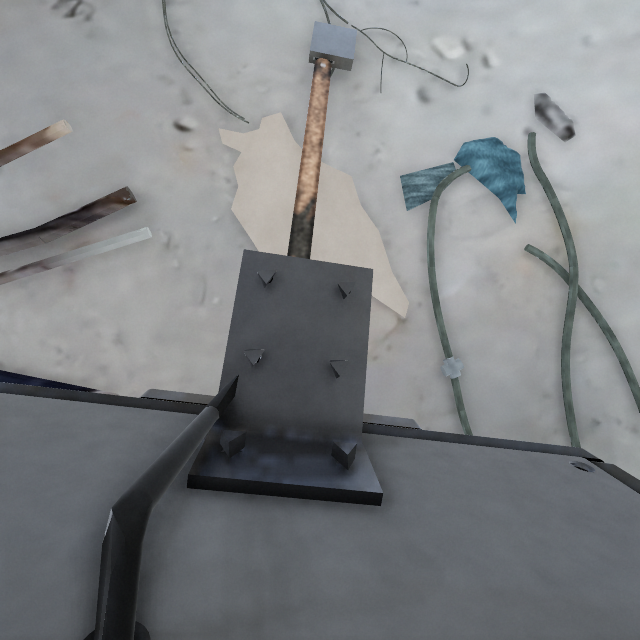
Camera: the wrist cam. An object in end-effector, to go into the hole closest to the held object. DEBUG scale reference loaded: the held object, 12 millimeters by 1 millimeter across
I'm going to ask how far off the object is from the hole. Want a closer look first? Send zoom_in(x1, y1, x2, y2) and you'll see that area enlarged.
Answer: zoom_in(280, 10, 380, 110)
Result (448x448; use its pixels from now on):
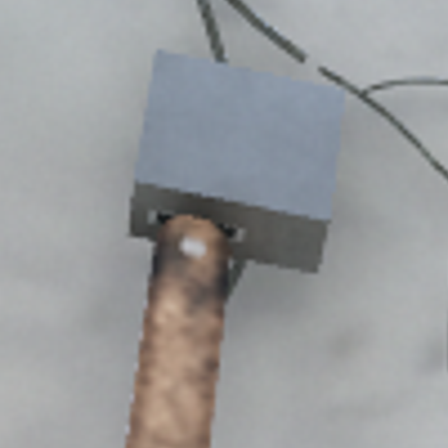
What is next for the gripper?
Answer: Swing the object's tail end 7° further from the camera, pivoting on its leading end. Shift the object 1.7 mm further from the camera. Then push it straight in.
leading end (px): (196, 221)
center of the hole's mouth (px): (196, 225)
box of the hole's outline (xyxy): [155, 212, 236, 238]
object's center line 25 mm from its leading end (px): (183, 323)
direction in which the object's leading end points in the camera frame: [0.08, -0.90, 0.43]
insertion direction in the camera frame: [0.11, -0.94, 0.31]
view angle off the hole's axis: 39°
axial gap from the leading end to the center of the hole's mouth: 1.3 mm
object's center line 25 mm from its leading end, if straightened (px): (178, 343)
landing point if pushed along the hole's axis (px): (197, 215)
